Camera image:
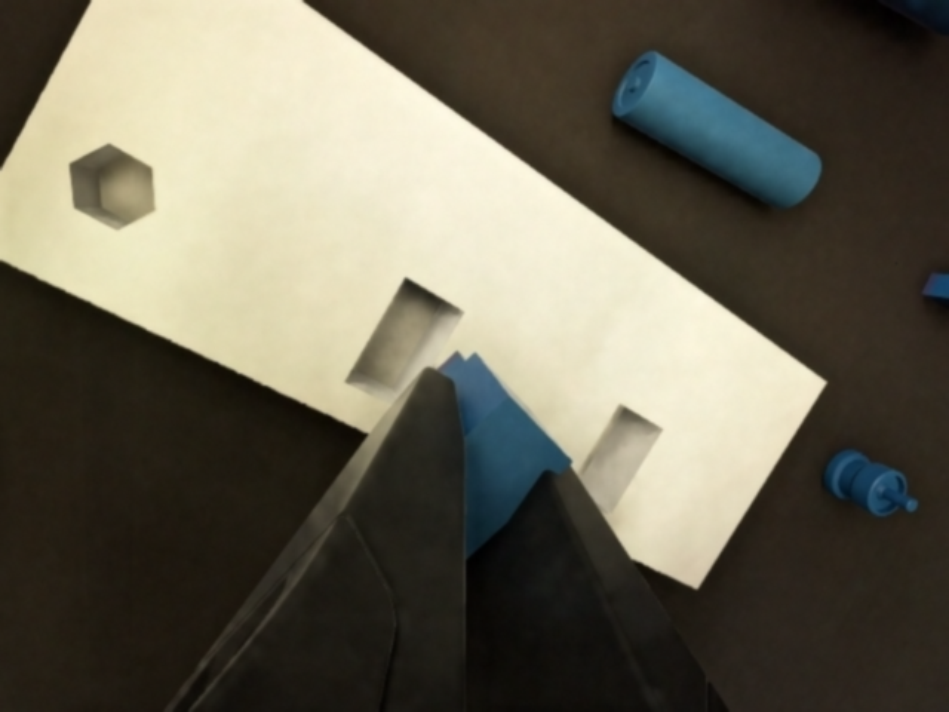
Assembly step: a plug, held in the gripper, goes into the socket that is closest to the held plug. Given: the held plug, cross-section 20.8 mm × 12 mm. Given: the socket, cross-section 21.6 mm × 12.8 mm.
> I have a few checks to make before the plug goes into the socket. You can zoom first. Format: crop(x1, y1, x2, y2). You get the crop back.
crop(280, 240, 590, 550)
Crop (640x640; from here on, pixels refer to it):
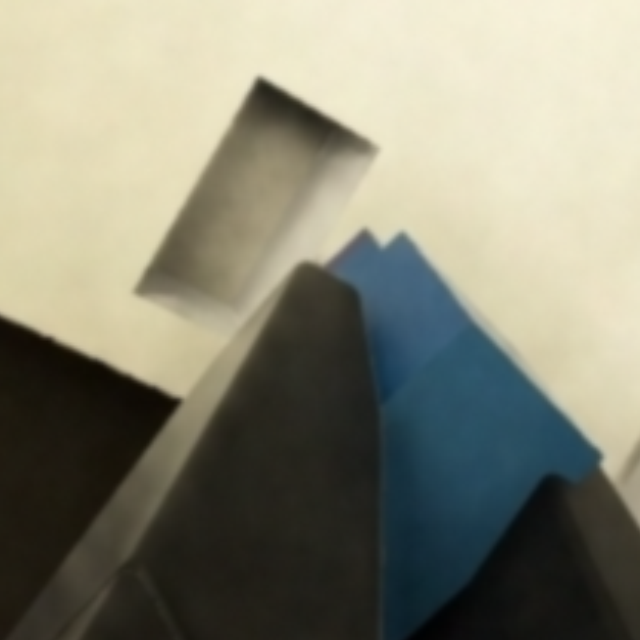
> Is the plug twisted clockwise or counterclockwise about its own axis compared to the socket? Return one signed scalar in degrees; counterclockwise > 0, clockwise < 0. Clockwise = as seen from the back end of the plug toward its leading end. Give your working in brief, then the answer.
Across its leading end, its midline runs from [238, 412] to [400, 262]
Matched to the socket, that would run from [261, 428] to [377, 245]
So it's rolled about 16° clockwise
Answer: -16
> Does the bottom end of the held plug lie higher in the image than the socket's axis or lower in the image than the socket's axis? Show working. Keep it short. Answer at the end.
Leading end at [319, 337], socket at [258, 219]
Gap along the axis ≈ 20.2 mm
Pushed straight in, it lands at [266, 270]
Its miss has a component of 51.4 px down in the image
Scale that way ≈ 11.06 px/mm
Offset = 51.4 / 11.06 = 4.6 mm
Answer: Lower
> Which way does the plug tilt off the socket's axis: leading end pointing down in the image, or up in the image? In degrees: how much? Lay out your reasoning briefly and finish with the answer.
Leading end at [319, 337]
20 mm back along its center line: [375, 462]
If it were straight, that would be at [396, 437]
The difference has a component of 22.7 px down in the image
At about 15.65 px/mm, that's 22.7 / 15.65 = 1.5 mm
Its back end leans asin(1.5 / 20) = 4° that way, so its leading end points up in the image
Answer: Up, 4°
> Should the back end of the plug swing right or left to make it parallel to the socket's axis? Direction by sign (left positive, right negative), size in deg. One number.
-4
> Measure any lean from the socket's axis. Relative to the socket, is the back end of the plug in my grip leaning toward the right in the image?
No
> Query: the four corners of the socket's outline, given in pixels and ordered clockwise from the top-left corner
[258, 75], [381, 147], [258, 356], [132, 292]
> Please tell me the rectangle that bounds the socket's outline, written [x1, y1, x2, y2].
[132, 75, 381, 356]
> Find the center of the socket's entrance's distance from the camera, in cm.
11.4 cm
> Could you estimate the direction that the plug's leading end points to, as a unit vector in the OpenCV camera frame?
[-0.23, -0.30, 0.93]
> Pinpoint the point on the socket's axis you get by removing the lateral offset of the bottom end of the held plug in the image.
[310, 277]
